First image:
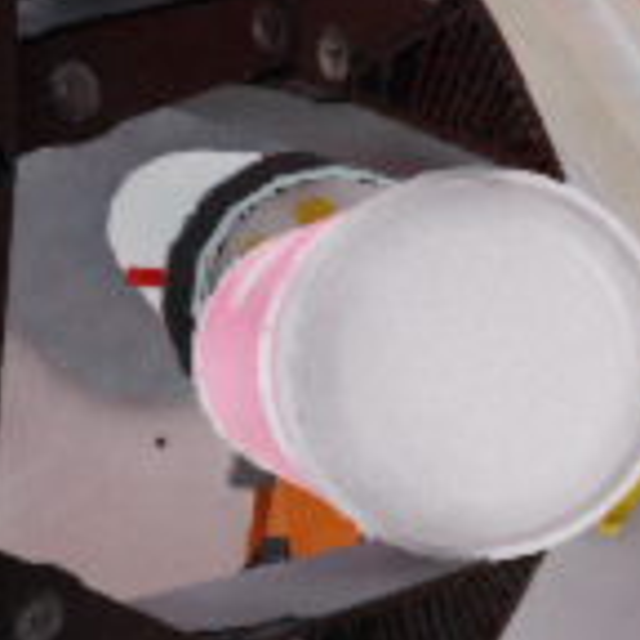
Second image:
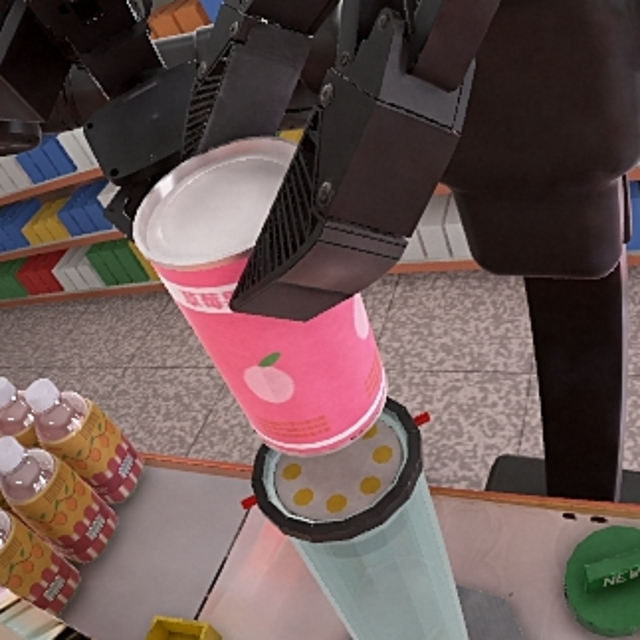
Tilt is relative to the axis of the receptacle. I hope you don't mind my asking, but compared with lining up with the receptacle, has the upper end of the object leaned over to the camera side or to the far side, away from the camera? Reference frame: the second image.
Camera side
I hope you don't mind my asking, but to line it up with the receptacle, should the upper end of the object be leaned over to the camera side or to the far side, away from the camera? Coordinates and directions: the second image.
Far side
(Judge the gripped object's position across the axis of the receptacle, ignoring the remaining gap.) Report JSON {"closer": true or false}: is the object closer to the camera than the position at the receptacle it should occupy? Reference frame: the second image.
{"closer": false}
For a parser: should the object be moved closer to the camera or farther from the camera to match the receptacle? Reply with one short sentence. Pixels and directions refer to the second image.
It should be moved closer to the camera.
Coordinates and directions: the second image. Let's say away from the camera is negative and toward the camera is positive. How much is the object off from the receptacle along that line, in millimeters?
-10.2 mm
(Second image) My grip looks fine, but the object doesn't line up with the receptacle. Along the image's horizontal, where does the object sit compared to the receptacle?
To the right of it.
